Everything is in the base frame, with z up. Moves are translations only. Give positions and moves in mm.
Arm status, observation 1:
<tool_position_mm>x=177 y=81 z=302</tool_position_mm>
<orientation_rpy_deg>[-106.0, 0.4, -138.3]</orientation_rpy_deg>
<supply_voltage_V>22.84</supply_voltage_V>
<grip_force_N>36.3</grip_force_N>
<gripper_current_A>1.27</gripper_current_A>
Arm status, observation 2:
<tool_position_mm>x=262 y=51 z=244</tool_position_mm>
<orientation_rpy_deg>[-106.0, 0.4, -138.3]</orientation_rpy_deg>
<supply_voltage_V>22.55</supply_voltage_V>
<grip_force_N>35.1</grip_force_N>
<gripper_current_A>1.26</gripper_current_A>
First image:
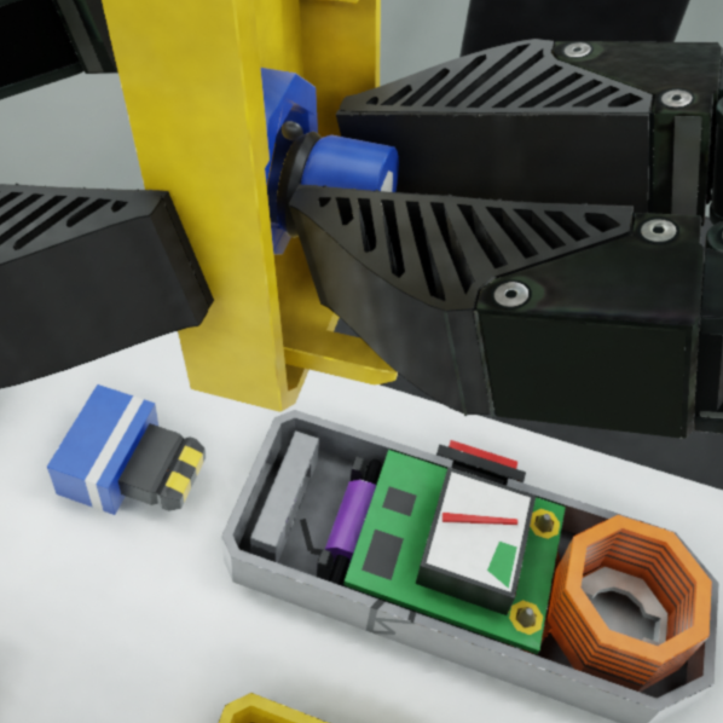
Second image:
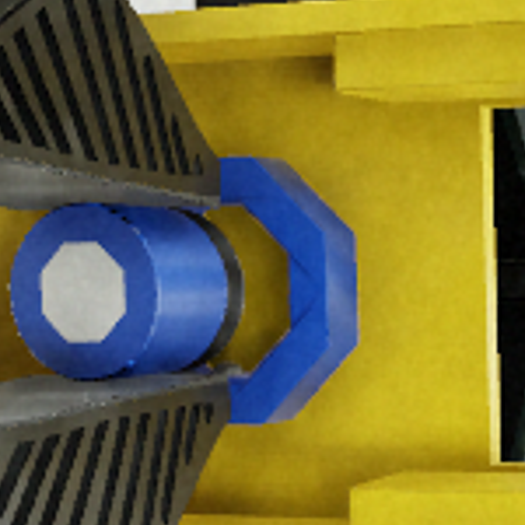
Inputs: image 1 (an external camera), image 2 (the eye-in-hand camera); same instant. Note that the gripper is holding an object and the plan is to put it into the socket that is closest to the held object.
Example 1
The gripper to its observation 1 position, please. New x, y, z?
x=177 y=81 z=302
